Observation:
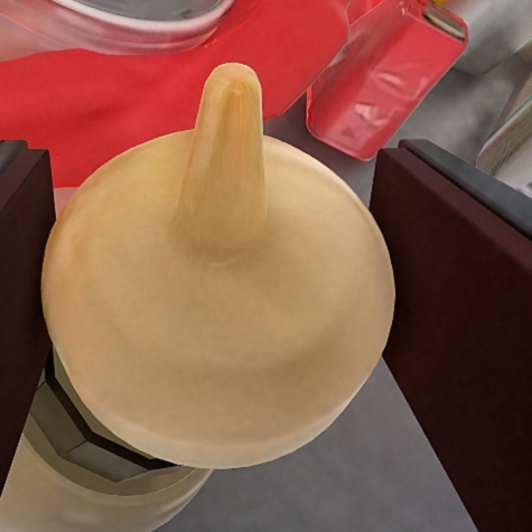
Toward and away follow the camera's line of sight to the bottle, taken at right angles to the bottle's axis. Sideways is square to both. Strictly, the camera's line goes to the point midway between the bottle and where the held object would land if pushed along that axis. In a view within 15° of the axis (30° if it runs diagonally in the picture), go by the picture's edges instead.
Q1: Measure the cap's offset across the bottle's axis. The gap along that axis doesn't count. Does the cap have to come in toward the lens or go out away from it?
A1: in
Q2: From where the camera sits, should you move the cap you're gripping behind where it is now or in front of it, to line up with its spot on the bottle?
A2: In front
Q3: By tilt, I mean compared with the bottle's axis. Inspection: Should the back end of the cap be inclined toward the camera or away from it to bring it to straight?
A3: The back end should be inclined 18° away from the camera.
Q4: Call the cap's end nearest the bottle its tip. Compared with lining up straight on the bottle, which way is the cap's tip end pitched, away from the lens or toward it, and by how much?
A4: Away from the lens, 18°
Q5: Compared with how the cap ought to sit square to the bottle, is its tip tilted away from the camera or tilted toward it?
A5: Away from the camera
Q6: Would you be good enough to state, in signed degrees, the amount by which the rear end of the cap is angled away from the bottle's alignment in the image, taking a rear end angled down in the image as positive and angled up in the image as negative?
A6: -19°
